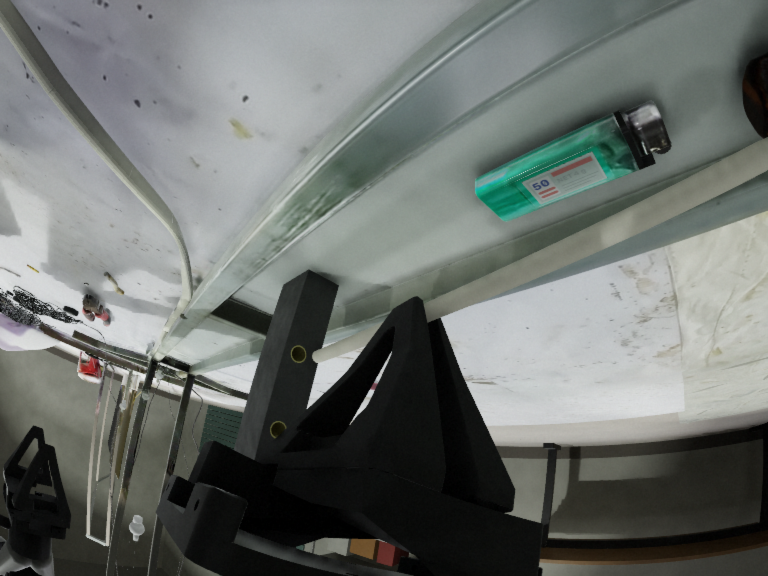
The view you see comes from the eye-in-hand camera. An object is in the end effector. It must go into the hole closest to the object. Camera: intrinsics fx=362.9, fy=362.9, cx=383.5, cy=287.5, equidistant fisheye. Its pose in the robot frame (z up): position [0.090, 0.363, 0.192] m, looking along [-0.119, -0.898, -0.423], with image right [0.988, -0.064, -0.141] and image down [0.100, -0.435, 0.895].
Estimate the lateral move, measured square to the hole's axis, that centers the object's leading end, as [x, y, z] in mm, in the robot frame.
[1.3, -1.3, -5.1]
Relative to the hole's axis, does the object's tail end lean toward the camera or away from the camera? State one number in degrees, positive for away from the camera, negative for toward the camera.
-1.5
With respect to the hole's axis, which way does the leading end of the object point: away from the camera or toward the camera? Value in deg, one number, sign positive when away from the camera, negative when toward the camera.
1.5
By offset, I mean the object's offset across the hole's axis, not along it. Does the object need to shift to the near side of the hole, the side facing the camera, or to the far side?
far
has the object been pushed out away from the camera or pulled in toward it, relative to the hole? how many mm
pulled in toward the camera, 3.9 mm
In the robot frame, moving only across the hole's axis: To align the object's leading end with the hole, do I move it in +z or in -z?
-z
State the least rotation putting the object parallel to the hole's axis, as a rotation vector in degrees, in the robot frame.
[3, -3, -4]
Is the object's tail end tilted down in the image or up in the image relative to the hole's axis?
Up
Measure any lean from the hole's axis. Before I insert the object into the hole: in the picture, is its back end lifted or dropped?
Lifted
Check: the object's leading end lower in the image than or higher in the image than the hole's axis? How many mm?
3.8 mm lower
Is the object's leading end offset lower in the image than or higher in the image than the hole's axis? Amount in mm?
3.8 mm lower
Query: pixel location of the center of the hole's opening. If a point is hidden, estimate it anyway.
[298, 354]
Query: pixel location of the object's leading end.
[317, 356]
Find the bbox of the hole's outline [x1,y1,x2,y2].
[291, 346, 305, 361]
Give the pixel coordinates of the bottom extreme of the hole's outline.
[300, 361]
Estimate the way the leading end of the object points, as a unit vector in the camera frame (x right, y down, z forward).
[-0.60, 0.33, 0.73]
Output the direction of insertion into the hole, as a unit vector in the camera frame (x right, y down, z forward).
[-0.64, 0.24, 0.73]
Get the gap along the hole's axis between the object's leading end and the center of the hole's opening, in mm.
29.7
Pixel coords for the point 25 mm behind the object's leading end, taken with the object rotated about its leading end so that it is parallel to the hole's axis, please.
[341, 352]
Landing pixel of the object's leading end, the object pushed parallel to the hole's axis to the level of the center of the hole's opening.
[294, 360]
